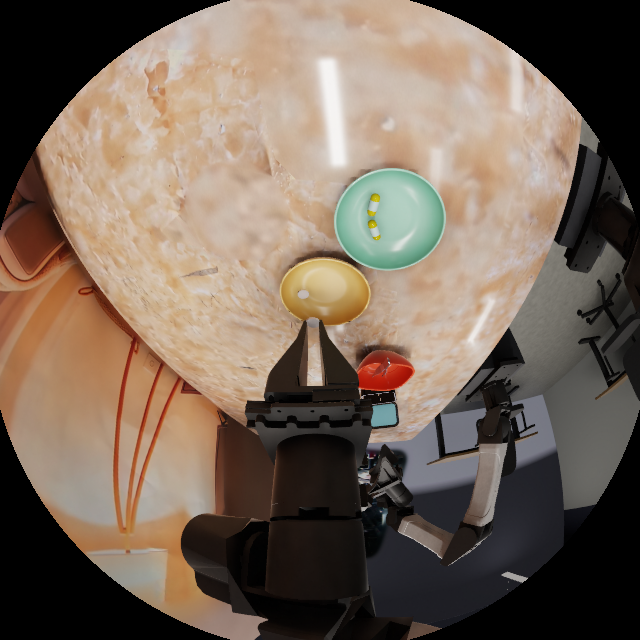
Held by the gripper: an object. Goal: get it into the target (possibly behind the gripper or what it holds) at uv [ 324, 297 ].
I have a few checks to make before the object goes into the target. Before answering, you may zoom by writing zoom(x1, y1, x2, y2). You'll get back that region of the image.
zoom(220, 160, 390, 330)
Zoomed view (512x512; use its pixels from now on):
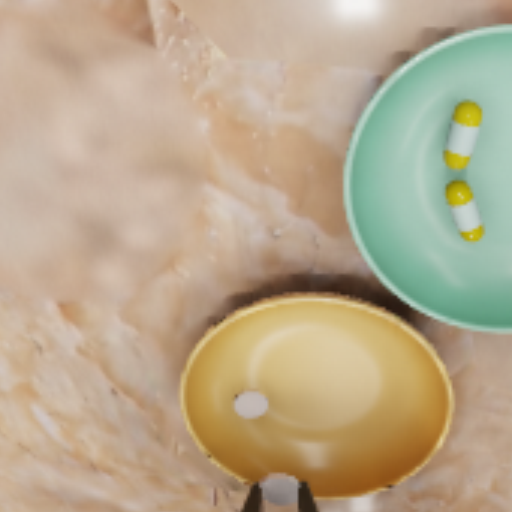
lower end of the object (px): (280, 483)
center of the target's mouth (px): (315, 413)
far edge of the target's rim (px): (305, 497)
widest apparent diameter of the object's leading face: 43 px
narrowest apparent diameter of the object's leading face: 27 px
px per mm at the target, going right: 2.8
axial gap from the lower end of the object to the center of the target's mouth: 44 mm
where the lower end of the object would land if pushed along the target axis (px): (291, 388)

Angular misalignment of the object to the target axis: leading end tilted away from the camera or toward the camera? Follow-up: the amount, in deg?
Unclear from this view: somewhere between 25° toward and 4° away. A closer look or another angle would help.

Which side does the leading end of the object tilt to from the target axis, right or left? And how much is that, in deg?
Can't tell exactly from this view: somewhere between 20° left and 9° right. I'd look again from closer, or from another side.

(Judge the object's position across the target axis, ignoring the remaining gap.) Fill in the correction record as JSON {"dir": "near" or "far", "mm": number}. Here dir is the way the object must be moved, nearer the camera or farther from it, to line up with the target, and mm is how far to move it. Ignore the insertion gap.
{"dir": "far", "mm": 11}

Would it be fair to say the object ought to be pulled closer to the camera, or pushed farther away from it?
pushed
